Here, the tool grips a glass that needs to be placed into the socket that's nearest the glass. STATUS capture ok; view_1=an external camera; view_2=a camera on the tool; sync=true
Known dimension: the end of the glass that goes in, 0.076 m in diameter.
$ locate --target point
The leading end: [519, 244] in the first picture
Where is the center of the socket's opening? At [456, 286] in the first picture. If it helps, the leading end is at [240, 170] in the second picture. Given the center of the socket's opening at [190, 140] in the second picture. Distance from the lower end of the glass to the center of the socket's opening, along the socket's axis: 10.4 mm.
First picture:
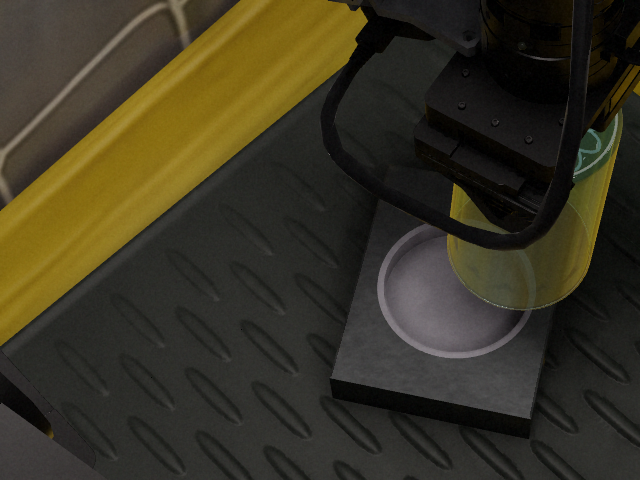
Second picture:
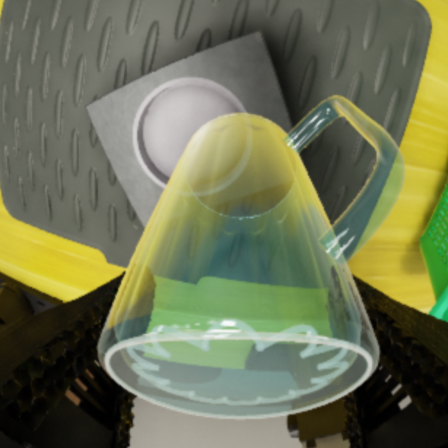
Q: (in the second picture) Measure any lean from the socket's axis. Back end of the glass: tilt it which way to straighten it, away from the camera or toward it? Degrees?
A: Toward the camera, 4°
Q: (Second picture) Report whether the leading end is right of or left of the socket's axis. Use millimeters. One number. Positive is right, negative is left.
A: 37.4
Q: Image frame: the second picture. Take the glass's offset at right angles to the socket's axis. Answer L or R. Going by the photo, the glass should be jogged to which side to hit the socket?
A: L
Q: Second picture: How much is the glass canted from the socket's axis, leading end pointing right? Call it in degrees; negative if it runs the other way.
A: 0
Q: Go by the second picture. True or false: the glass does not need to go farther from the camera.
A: True
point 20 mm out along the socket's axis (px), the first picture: [456, 268]
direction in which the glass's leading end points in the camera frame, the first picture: [0.03, 0.44, 0.90]
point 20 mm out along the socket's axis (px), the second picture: [184, 148]
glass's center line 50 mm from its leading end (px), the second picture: [239, 214]
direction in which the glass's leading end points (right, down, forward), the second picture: [-0.03, -0.41, 0.91]
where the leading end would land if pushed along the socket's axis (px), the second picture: [240, 165]
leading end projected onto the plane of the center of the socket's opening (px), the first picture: [518, 254]
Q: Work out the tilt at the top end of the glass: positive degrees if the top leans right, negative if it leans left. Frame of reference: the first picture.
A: +3°
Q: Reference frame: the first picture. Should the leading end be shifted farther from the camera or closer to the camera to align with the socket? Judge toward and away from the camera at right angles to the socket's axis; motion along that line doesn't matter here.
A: closer
